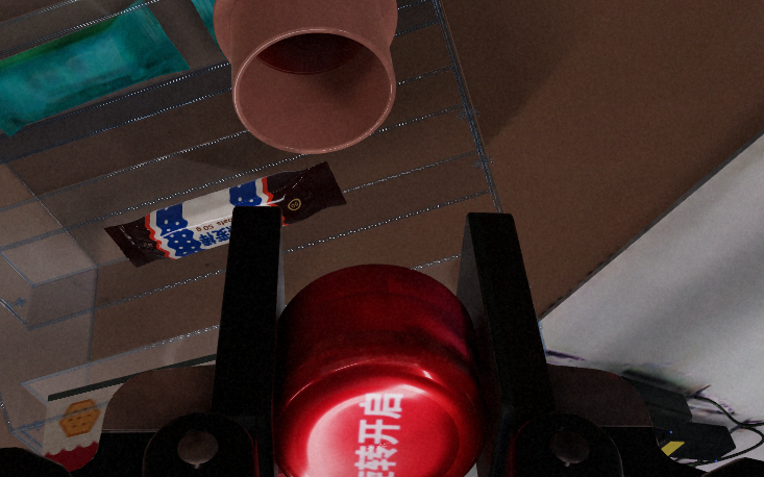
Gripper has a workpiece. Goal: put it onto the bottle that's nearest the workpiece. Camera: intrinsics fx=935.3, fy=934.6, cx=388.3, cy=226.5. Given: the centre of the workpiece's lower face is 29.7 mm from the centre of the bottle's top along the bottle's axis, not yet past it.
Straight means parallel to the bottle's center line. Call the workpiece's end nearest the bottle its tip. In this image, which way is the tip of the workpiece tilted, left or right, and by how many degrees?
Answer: Right, 5 degrees
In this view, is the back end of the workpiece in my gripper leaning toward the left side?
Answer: Yes
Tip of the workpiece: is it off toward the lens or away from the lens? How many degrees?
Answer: Away from the lens, 15°
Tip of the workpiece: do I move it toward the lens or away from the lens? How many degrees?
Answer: Toward the lens, 15°
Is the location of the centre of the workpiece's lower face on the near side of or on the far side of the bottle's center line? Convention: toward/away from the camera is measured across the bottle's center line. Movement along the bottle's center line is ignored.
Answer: Far side
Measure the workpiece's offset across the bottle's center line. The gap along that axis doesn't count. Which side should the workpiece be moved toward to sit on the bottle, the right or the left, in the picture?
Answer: left
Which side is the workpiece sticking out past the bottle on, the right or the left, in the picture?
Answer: right
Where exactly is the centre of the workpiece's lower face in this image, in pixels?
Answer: (374, 342)
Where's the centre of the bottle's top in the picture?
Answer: (315, 95)
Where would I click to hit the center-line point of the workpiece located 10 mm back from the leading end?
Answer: (376, 393)
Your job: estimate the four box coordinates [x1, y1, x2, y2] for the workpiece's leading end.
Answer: [273, 261, 474, 415]
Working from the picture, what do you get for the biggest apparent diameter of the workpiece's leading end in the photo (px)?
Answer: 201
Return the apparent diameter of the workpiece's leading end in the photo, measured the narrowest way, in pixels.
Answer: 153
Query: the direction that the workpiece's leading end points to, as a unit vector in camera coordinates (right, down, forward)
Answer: [-0.03, -0.55, 0.83]
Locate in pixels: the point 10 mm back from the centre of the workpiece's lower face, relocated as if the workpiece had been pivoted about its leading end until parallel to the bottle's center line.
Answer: (384, 404)
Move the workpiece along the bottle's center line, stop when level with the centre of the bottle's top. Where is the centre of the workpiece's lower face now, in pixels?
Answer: (350, 190)
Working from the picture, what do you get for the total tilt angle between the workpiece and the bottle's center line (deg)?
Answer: 16
